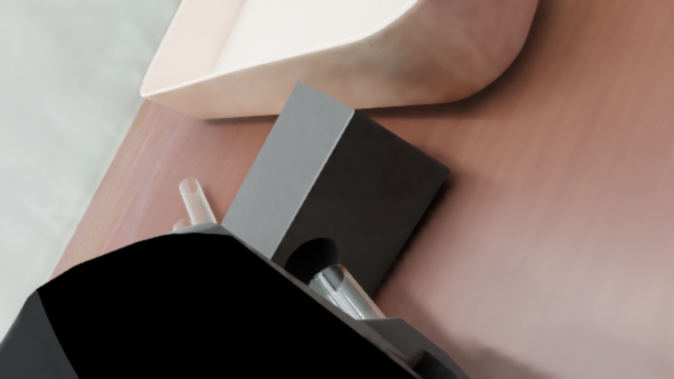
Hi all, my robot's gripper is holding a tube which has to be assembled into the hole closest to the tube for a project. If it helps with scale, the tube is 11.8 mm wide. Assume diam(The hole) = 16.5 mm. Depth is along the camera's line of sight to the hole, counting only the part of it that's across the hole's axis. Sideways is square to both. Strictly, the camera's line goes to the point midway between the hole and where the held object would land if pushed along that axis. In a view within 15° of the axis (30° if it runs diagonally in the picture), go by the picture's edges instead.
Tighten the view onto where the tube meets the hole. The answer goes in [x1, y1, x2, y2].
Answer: [250, 200, 380, 330]
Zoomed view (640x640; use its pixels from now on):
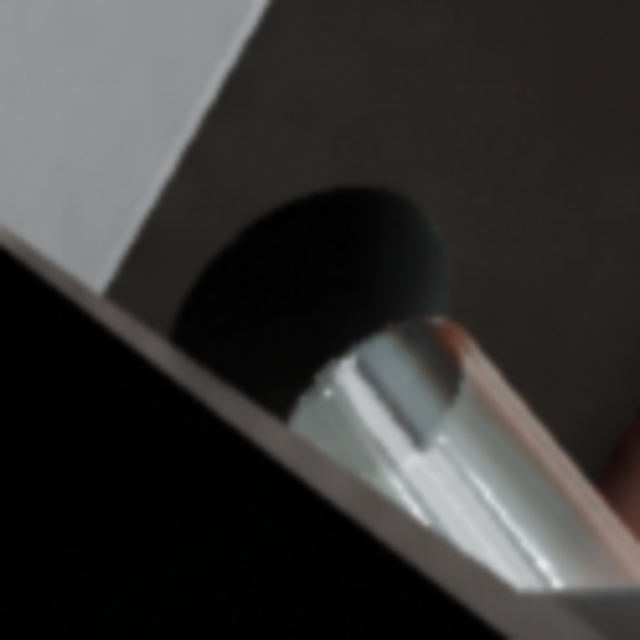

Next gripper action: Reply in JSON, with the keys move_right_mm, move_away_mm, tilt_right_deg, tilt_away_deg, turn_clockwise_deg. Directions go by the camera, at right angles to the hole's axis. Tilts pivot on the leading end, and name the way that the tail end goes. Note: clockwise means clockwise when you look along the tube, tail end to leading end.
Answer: {"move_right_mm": -0.2, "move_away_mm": -5.5, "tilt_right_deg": 0, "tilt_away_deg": -9, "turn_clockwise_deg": 0}

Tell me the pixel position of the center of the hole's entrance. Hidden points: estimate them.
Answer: [314, 324]

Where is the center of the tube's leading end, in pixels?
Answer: [378, 404]

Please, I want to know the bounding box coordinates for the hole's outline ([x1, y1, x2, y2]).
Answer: [167, 187, 452, 455]

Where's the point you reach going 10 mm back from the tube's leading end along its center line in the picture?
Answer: [481, 539]

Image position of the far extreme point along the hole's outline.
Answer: [379, 410]

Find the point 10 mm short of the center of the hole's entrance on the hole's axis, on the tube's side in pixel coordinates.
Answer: [403, 442]

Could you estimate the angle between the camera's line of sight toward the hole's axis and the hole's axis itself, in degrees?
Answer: 45 deg

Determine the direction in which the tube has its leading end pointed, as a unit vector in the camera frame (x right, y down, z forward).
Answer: [-0.53, -0.51, 0.67]

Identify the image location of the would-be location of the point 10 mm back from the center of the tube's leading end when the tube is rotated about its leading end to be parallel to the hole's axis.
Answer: [470, 527]

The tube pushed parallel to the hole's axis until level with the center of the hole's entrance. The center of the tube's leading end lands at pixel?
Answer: [360, 380]

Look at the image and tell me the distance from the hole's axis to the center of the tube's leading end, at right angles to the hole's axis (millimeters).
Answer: 5.5 mm
